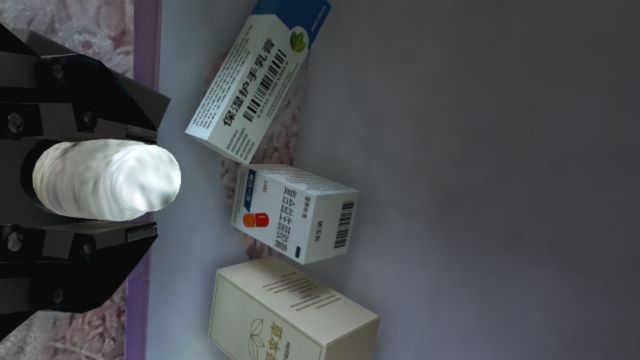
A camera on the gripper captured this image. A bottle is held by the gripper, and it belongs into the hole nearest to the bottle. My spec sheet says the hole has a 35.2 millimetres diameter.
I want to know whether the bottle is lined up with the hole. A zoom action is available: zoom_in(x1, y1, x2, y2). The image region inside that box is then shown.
zoom_in(0, 50, 240, 290)
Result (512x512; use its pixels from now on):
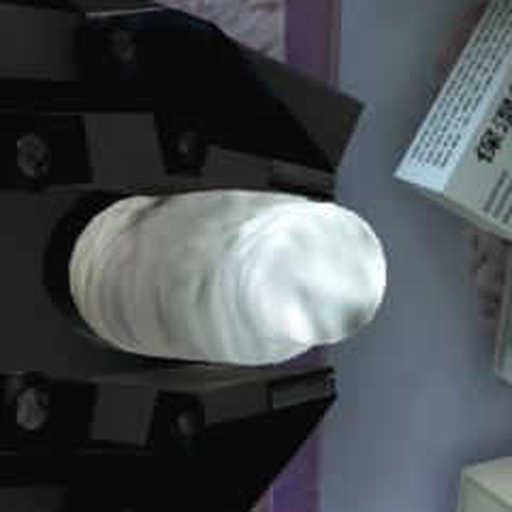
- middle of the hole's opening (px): (154, 264)
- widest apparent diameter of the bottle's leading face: 165 px
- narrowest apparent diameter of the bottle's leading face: 155 px
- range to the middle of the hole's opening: 20.0 cm
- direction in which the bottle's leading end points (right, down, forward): [-0.82, 0.00, 0.57]
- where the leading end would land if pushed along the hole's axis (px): (145, 267)
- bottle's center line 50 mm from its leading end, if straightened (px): (248, 361)

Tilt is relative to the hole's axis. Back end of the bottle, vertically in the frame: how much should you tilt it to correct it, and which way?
12°, down

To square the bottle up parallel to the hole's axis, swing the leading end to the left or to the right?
right

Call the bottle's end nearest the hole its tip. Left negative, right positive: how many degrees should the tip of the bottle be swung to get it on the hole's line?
14°

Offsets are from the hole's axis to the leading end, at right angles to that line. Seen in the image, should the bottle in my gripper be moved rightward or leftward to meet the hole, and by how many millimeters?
Rightward, 1.6 mm

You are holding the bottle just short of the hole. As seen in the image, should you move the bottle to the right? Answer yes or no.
Yes
